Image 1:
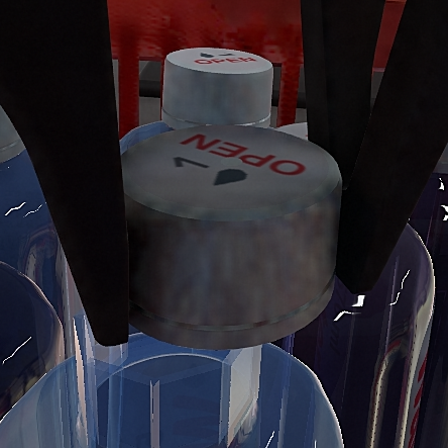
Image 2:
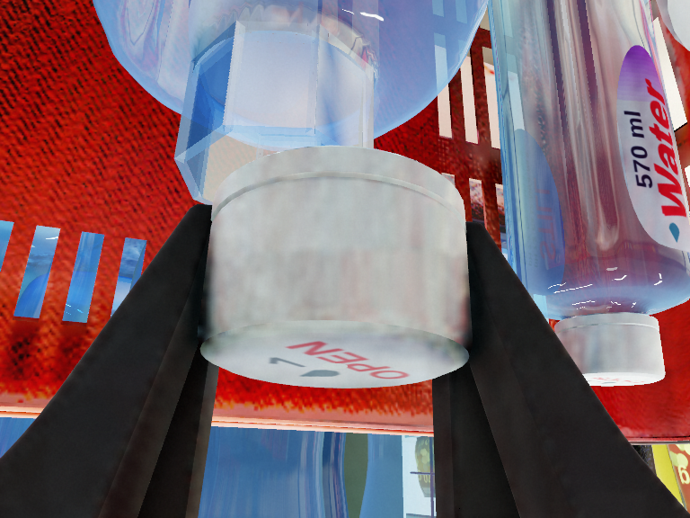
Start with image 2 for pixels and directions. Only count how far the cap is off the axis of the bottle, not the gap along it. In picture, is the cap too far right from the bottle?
Yes
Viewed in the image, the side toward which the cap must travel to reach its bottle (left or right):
Left
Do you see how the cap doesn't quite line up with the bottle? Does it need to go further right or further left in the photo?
It needs to go further left.
